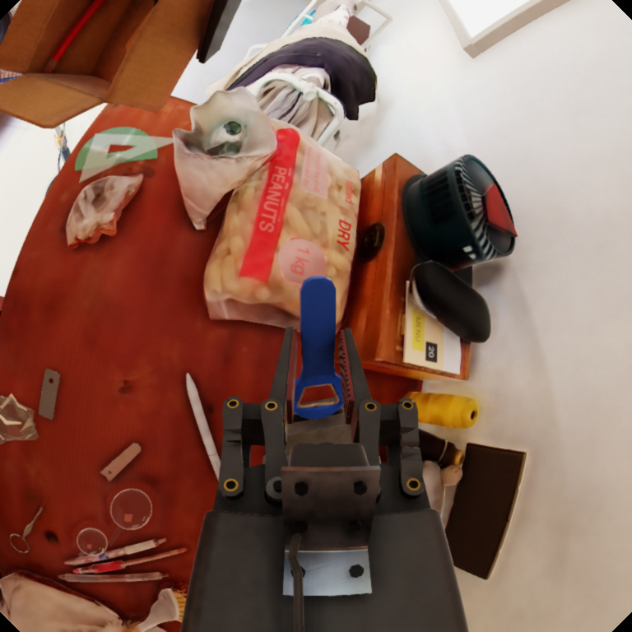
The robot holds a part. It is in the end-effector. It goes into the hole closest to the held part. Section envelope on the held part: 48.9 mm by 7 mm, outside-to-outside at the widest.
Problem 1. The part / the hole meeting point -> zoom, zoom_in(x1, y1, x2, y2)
zoom_in(170, 220, 450, 500)
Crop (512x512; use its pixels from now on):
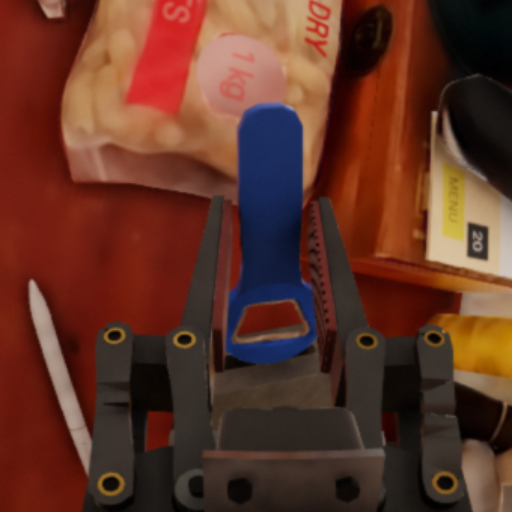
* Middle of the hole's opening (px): (264, 355)
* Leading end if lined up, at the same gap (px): (264, 345)
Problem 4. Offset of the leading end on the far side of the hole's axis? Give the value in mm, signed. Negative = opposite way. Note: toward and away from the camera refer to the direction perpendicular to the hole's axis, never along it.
-10.0
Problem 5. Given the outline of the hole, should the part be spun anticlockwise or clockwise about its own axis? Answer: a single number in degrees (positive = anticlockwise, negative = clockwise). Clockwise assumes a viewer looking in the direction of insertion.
6
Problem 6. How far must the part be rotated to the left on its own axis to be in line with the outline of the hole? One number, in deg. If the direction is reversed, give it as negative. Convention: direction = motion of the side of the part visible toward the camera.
-6
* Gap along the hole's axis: 6.8 mm
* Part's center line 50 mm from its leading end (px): (270, 275)
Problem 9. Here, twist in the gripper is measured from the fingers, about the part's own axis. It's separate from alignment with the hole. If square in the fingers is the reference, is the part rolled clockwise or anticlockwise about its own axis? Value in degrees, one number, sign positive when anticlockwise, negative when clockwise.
10
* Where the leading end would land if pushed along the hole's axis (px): (270, 369)
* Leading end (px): (270, 359)
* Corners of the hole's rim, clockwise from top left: (210, 358), (310, 339), (317, 352), (215, 372)
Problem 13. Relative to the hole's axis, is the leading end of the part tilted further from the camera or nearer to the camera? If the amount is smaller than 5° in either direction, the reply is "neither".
neither
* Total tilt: 1°
